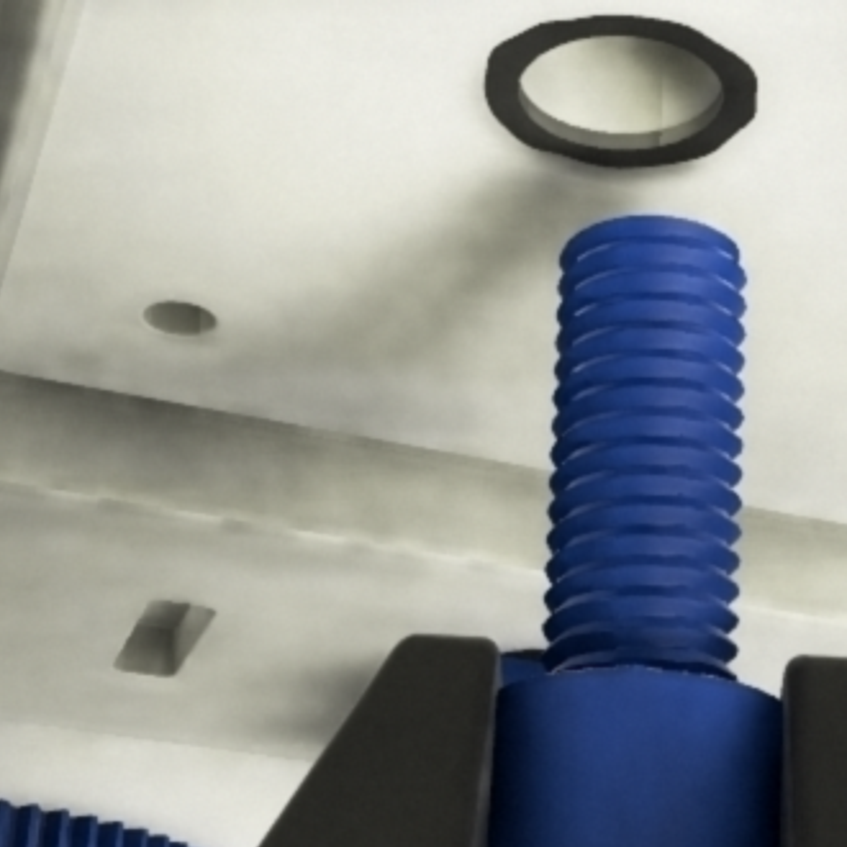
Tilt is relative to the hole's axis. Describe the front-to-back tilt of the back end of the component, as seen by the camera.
Leaning away from the camera
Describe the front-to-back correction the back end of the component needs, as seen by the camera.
Leaning toward the camera
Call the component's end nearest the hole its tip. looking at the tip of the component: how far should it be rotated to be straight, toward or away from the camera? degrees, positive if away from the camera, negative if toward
+3°
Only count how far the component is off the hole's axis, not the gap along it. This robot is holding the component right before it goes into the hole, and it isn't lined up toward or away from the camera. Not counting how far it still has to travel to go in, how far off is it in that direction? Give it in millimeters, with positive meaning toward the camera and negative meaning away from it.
-3.7 mm
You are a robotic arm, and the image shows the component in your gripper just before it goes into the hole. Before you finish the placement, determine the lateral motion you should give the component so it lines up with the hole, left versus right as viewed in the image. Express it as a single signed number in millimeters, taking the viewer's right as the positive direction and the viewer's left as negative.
-1.6 mm
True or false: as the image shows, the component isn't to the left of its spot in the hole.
True
